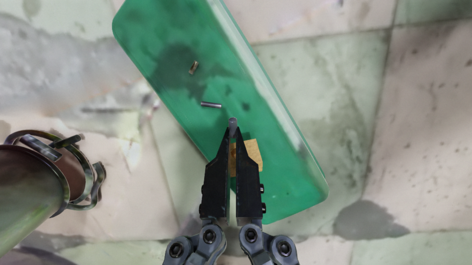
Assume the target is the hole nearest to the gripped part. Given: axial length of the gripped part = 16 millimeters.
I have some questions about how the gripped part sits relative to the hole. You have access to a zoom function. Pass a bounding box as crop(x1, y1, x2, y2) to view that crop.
crop(200, 80, 300, 180)
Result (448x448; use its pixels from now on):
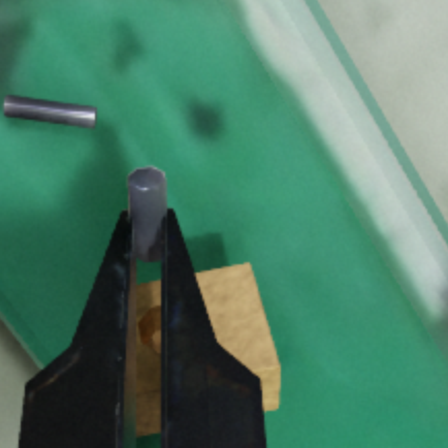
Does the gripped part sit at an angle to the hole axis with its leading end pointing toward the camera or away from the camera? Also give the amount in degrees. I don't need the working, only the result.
Toward, 5 degrees
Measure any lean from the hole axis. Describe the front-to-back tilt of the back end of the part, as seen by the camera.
Leaning away from the camera
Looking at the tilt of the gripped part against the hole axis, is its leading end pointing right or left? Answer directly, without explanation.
Left
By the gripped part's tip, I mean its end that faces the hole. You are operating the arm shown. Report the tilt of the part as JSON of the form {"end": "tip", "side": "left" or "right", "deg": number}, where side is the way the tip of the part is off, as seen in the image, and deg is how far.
{"end": "tip", "side": "left", "deg": 5}
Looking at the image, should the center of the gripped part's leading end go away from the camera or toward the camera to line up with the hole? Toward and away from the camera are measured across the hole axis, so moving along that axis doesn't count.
Away
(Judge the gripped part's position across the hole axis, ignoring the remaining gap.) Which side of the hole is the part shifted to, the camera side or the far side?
The camera side, 2.6 mm.
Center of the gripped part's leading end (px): [150, 250]
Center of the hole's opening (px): [167, 327]
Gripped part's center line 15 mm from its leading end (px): [146, 180]
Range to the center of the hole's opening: 15.0 cm
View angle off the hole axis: 31 degrees
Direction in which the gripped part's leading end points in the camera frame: [0.02, 0.68, 0.73]
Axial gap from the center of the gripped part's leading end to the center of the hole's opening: 28.8 mm
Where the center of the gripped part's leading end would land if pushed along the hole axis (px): [166, 340]
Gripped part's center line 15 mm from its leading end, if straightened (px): [138, 189]
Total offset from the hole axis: 2.7 mm
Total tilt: 7 degrees
